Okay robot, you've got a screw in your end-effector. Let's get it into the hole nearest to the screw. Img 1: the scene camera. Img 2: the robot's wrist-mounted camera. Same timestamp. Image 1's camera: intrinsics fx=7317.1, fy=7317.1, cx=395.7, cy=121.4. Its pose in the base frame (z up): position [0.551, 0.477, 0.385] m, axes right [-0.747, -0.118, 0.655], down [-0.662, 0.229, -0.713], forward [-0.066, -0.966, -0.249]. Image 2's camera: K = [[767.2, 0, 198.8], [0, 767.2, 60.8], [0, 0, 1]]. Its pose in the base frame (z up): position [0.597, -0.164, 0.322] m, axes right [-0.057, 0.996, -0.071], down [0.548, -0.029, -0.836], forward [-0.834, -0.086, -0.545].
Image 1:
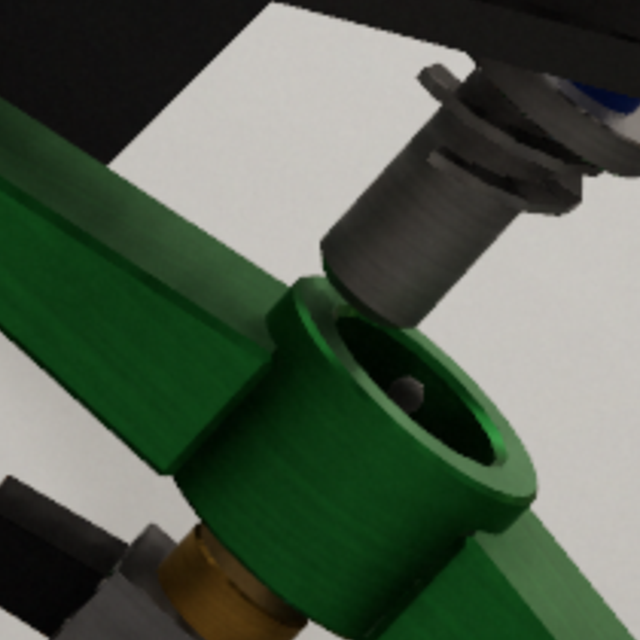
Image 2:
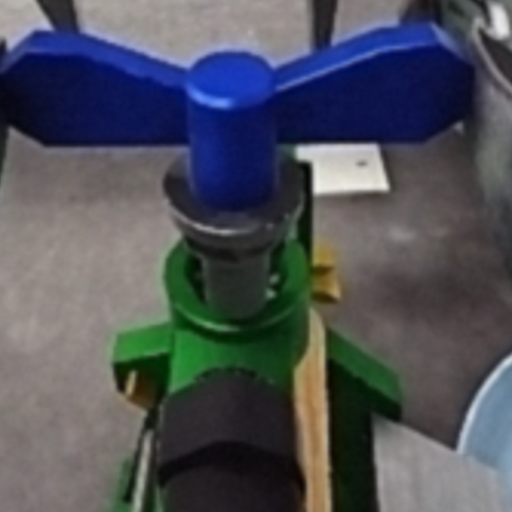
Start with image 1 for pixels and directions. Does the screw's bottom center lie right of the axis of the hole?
no
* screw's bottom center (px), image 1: (359, 293)
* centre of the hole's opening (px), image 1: (420, 385)
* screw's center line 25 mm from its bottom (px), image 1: (534, 99)
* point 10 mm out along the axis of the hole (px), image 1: (491, 309)
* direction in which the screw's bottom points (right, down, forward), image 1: [-0.64, 0.71, 0.28]
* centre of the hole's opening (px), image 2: (235, 268)
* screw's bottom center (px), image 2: (236, 297)
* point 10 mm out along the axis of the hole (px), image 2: (233, 233)
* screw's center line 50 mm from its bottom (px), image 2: (231, 86)
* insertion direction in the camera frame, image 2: [0.07, 0.84, 0.54]
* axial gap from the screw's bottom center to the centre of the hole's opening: 2.9 mm
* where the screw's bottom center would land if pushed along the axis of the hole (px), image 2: (237, 307)
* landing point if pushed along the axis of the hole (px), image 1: (339, 315)
